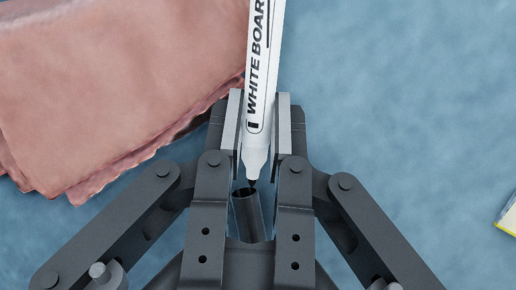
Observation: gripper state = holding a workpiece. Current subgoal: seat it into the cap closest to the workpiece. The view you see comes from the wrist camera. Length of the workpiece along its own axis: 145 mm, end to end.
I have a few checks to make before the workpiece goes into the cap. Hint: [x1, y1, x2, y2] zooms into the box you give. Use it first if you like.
[200, 140, 300, 240]
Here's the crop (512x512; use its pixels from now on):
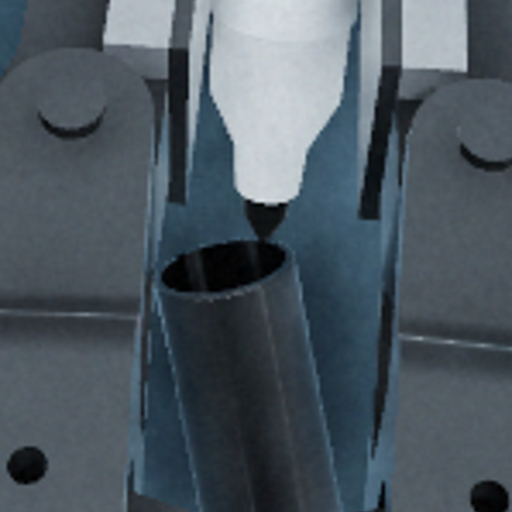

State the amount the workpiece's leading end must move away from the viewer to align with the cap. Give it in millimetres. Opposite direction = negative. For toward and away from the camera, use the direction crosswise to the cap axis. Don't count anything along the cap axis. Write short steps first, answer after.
Leading end at x=263, y=235, cap at x=223, y=266
Gap along the axis ≈ 3.5 mm
Pushed straight in, it lands at x=269, y=267
Its miss has a component of 10.1 px toward the viewer
Scale that way ≈ 3.65 px/mm
Offset = 10.1 / 3.65 = 2.8 mm
Answer: +2.8

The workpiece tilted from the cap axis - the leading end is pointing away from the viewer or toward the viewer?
Away

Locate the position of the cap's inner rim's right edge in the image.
x=285, y=254

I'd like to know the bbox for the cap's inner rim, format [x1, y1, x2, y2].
[161, 241, 285, 293]

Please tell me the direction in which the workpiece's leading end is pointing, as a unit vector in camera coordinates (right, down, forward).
[-0.08, 0.88, 0.47]

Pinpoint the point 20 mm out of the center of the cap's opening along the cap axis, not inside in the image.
x=188, y=83

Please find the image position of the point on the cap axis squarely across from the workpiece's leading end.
x=217, y=234
